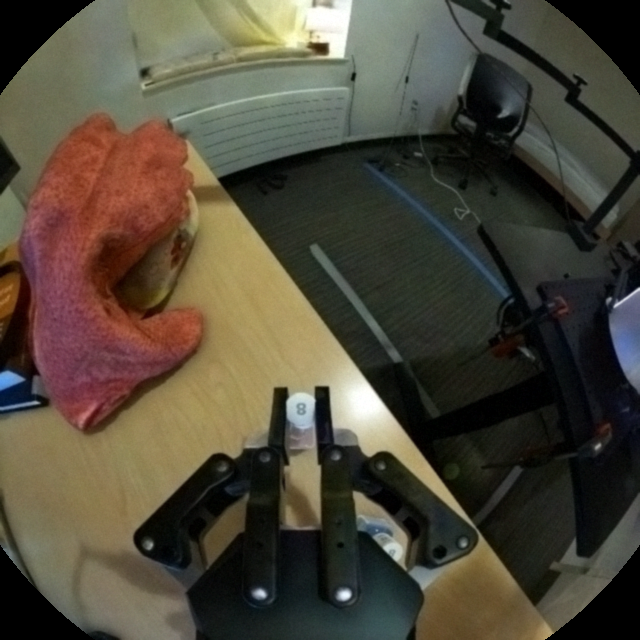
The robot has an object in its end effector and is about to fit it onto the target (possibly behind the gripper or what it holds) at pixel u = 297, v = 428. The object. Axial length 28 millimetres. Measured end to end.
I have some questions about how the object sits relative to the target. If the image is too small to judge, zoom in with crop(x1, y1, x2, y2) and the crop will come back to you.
crop(270, 370, 370, 470)
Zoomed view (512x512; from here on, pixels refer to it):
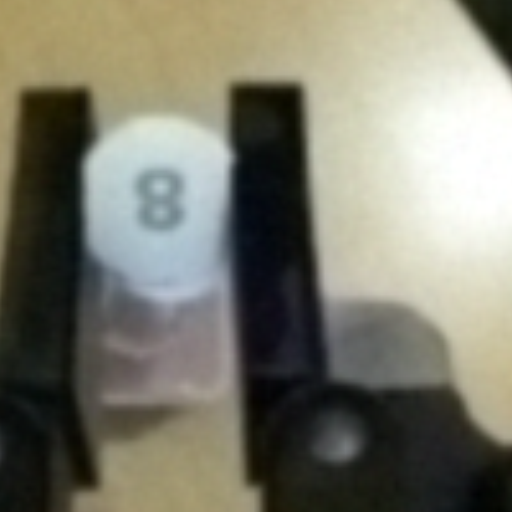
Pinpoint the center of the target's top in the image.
[140, 300]
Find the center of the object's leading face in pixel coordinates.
[170, 226]
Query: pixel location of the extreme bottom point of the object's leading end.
[169, 301]
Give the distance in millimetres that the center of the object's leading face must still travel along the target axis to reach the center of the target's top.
Unclear when looking along the axis: about 17 to 37 mm. A side view would settle it.
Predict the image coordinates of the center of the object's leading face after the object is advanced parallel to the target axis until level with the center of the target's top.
[165, 249]
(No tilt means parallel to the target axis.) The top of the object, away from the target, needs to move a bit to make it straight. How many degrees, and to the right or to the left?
4° to the right
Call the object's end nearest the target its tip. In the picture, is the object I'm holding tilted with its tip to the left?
No
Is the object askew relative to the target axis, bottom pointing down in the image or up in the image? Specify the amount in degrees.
2 degrees up
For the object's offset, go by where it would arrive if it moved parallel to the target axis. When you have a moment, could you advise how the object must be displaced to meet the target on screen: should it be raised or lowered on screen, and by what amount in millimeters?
Lowered, 7.0 mm
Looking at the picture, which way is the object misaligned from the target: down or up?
Up
